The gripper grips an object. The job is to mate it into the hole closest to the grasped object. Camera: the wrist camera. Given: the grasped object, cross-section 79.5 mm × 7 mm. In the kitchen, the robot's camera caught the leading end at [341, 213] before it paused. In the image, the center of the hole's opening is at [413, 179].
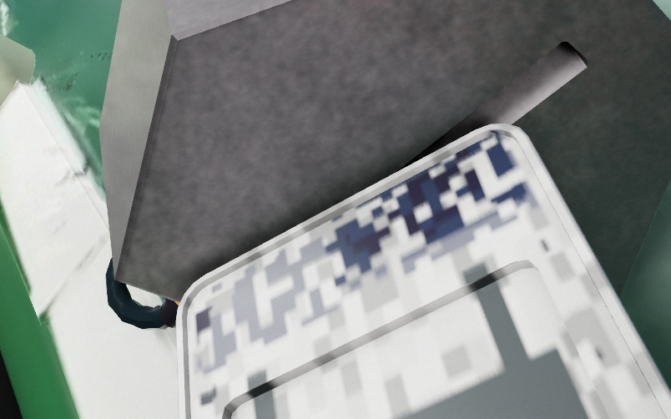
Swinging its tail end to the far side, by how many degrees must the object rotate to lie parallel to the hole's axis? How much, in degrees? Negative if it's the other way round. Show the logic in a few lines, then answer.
If it were straight, the object would be seen about 54° from end-on
It's seen about 46° from end-on
Its tail end leans 54 - 46 = 8° to the near side, so its leading end points to the far side
Final answer: 8
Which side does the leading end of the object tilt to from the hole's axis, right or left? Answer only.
right
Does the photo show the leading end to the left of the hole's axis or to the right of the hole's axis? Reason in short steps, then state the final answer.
Leading end at [341, 213], hole at [413, 179]
Gap along the axis ≈ 3.6 mm
Pushed straight in, it lands at [336, 200]
Its miss has a component of 78.5 px left
Scale that way ≈ 4.86 px/mm
Offset = 78.5 / 4.86 = 16.2 mm
Final answer: left
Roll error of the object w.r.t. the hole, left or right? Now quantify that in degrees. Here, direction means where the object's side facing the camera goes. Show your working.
Across its leading end, its midline runs from [197, 290] to [502, 128]
Matched to the hole, that would run from [222, 308] to [479, 103]
So it's rolled about 13° right
Final answer: right, 13 degrees
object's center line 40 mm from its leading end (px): [384, 382]
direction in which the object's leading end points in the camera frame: [-0.11, -0.59, 0.80]
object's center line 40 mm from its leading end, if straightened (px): [406, 394]
